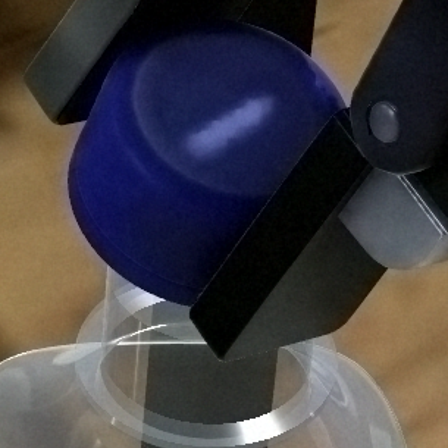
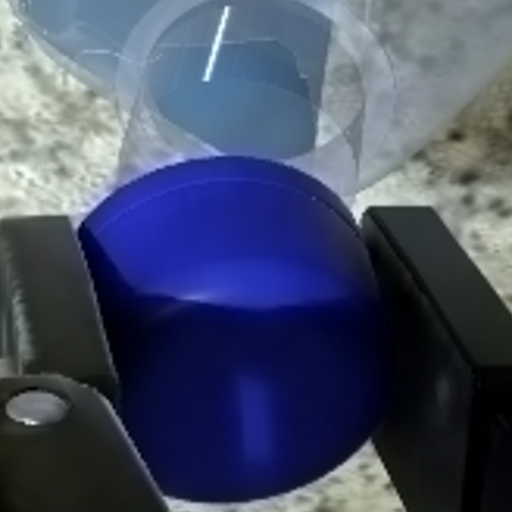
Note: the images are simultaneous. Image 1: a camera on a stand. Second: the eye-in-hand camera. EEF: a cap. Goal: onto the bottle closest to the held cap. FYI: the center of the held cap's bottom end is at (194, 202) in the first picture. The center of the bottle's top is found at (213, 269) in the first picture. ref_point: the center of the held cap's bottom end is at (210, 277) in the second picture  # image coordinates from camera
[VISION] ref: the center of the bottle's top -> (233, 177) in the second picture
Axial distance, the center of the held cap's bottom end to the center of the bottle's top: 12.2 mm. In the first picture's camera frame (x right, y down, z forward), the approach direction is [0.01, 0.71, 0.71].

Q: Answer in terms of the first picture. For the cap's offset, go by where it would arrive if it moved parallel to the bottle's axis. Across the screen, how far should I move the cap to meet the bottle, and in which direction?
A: 3.0 mm to the right
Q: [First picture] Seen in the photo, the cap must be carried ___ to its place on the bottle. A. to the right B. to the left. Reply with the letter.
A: A
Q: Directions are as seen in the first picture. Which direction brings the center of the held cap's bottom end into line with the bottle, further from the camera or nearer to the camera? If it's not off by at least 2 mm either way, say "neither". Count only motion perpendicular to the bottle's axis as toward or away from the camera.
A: neither
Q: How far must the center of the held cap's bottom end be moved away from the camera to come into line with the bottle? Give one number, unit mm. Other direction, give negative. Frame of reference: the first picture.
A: 1.6
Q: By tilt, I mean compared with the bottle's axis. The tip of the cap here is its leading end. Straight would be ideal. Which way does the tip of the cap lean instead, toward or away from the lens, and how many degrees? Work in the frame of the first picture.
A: Away from the lens, 10°
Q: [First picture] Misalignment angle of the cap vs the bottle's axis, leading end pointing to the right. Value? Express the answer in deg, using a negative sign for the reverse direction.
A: -12
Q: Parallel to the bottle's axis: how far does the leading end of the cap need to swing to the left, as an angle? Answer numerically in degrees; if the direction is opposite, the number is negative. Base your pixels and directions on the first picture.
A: -12
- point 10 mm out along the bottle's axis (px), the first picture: (219, 208)
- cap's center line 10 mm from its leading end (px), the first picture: (216, 153)
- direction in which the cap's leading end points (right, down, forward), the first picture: [-0.18, 0.54, 0.82]
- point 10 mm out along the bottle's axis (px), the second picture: (222, 239)
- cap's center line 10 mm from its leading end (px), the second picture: (225, 344)
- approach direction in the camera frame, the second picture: [0.23, -0.62, 0.75]
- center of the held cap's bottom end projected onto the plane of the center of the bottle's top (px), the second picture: (224, 201)
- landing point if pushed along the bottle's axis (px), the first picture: (187, 276)
